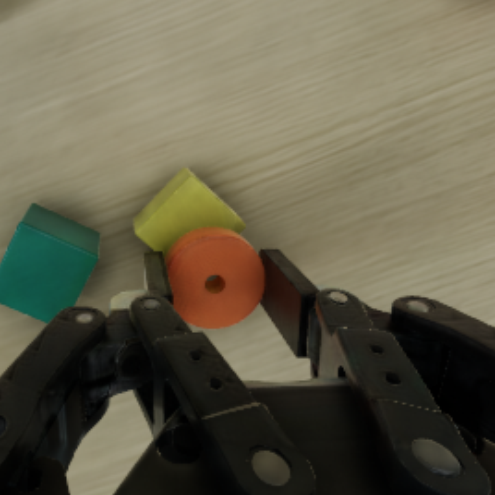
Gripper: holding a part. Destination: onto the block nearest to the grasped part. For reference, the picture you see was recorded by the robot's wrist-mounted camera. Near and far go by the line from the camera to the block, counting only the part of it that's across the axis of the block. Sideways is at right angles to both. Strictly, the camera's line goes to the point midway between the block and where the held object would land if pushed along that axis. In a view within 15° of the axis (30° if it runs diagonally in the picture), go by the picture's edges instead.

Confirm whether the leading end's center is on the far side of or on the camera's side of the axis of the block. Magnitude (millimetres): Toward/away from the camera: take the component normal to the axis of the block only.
far side, 16.8 mm

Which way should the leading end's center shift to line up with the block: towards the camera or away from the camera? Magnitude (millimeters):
towards, 16.8 mm

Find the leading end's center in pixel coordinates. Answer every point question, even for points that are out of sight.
(209, 271)

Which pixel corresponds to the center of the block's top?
(191, 230)

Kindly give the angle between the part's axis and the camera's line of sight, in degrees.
27 degrees

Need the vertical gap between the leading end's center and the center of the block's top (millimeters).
3.6 mm

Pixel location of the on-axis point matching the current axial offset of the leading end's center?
(192, 234)

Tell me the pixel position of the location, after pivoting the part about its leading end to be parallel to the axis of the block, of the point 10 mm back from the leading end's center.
(215, 284)

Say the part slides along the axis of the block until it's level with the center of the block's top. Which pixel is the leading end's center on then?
(207, 267)
